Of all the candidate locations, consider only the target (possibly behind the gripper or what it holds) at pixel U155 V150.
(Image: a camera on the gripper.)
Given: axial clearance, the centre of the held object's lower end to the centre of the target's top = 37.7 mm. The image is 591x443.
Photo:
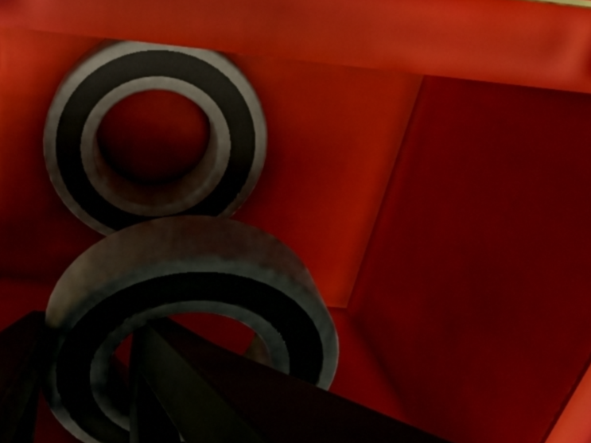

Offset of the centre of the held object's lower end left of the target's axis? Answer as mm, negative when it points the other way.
-0.6
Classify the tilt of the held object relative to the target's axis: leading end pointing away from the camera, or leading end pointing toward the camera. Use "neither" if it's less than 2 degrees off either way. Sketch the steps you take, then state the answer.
If it were straight, the held object would be seen about 39° from end-on
It's seen about 44° from end-on
Its back end leans 44 - 39 = 5° away from the camera, so its leading end points toward the camera
Answer: toward
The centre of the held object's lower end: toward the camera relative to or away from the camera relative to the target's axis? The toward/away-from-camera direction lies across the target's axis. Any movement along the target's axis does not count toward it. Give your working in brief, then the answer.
Leading end at (181, 326), target at (155, 150)
Gap along the axis ≈ 37.7 mm
Pushed straight on, it lands at (169, 234)
Its miss has a component of 85.1 px away from the camera
Scale that way ≈ 3.56 px/mm
Offset = 85.1 / 3.56 = 23.9 mm
Answer: away
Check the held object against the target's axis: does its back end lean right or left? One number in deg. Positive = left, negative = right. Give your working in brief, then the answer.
Leading end at (181, 326)
10 mm back along its center line: (187, 364)
If it were straight, that would be at (186, 361)
The difference has a component of 0.9 px right
At about 5.36 px/mm, that's 0.9 / 5.36 = 0.2 mm
Its back end leans asin(0.2 / 10) = 1° that way, so its leading end points left
Answer: -1
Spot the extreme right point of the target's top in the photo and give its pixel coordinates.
(269, 134)
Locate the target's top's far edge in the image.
(168, 247)
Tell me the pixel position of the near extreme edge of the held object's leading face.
(167, 213)
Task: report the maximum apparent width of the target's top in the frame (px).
227
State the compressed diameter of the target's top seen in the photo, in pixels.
208
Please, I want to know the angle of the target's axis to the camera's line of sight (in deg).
22
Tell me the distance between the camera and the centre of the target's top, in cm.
14.1 cm
